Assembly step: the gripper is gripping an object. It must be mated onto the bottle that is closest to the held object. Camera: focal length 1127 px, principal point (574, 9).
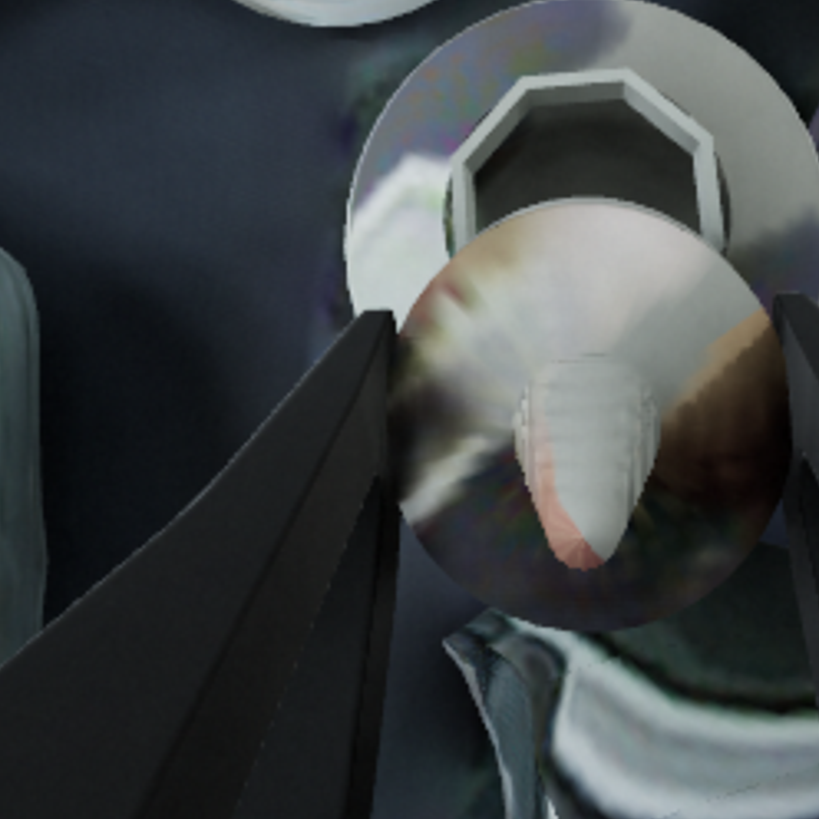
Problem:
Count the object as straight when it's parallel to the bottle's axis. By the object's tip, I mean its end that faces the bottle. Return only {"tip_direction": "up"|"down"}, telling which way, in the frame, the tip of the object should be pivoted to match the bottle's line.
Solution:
{"tip_direction": "down"}
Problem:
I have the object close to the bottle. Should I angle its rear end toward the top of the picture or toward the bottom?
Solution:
Top
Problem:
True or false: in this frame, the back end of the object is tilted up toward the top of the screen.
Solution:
False
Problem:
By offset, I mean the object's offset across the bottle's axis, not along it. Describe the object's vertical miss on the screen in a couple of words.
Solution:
Too far down
